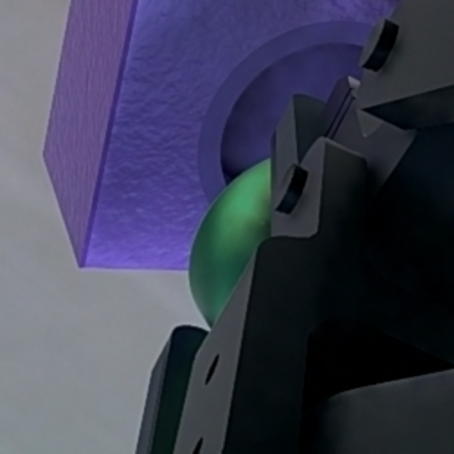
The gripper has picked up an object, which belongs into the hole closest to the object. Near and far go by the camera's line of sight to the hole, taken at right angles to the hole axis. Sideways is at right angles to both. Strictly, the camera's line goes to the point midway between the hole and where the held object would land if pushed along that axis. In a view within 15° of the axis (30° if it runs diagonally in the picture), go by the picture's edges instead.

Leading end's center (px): (290, 243)
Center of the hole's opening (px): (321, 140)
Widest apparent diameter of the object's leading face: 223 px
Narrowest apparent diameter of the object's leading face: 169 px
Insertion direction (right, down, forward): [-0.31, -0.36, 0.88]
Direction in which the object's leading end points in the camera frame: [-0.39, -0.37, 0.84]
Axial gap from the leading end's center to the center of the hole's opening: 25 mm
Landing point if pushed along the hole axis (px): (238, 160)
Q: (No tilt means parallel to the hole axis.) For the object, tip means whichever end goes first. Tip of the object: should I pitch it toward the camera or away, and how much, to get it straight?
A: Away, 4°
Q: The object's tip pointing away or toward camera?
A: toward
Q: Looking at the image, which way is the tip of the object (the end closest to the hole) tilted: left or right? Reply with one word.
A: left
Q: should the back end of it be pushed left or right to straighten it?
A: left
